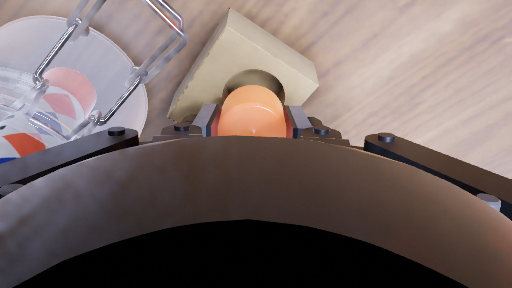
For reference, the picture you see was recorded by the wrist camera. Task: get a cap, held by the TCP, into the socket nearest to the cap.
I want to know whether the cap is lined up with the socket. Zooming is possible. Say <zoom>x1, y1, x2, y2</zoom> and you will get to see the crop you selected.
<zoom>160, 40, 330, 210</zoom>
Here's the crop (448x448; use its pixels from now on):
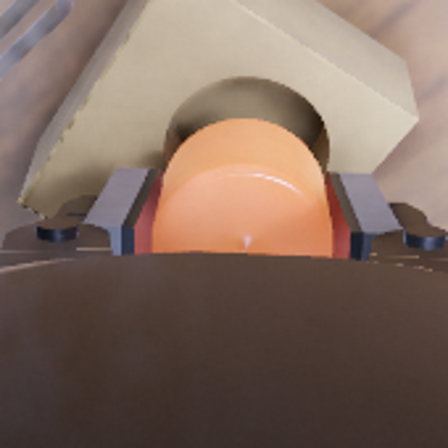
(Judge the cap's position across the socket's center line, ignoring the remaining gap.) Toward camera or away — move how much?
3.8 mm toward the camera.
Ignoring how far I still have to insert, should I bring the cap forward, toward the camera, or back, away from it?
I should bring it forward.
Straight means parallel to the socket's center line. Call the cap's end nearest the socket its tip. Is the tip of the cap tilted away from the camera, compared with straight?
Yes
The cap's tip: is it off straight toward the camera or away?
Away, by 15°.
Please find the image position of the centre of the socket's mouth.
(246, 151)
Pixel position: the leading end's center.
(243, 198)
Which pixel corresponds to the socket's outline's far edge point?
(244, 219)
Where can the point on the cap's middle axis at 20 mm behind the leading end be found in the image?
(242, 241)
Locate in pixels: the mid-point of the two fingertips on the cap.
(242, 244)
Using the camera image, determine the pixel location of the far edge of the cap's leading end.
(241, 274)
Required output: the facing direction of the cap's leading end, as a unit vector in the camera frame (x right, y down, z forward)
[0.00, -0.39, 0.92]
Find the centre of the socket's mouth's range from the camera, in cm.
17.8 cm
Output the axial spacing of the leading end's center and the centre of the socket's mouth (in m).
0.0086 m
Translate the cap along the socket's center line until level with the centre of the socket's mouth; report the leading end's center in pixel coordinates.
(244, 170)
